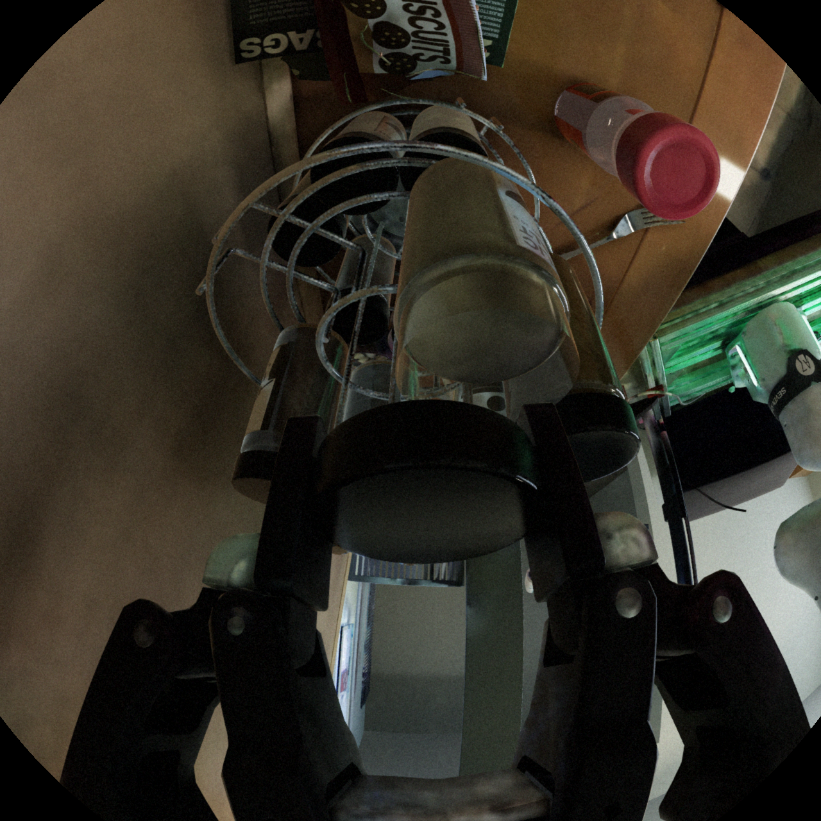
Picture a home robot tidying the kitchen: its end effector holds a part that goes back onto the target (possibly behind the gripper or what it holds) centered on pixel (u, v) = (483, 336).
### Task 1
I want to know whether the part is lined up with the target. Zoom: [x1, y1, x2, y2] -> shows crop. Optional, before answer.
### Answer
[160, 160, 540, 540]
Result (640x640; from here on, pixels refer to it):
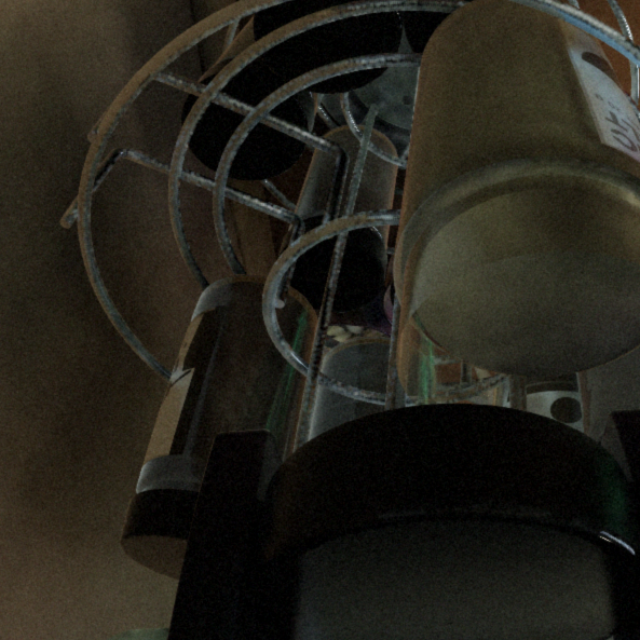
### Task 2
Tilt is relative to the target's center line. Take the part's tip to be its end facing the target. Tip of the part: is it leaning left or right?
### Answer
Left.
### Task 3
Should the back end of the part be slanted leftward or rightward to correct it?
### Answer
It should be slanted leftward.
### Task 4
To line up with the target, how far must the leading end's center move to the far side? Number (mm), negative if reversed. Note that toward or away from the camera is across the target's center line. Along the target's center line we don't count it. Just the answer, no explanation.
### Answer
-7.3
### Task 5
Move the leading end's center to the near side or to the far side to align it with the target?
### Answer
Near side
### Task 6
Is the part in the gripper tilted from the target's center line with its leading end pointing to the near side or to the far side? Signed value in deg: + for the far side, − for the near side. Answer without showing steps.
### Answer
10
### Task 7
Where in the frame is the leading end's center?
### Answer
[447, 529]
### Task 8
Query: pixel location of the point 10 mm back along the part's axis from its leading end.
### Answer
[449, 603]
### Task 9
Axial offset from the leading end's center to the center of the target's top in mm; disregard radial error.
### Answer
31.3 mm
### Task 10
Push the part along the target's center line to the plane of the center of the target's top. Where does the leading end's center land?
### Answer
[453, 334]
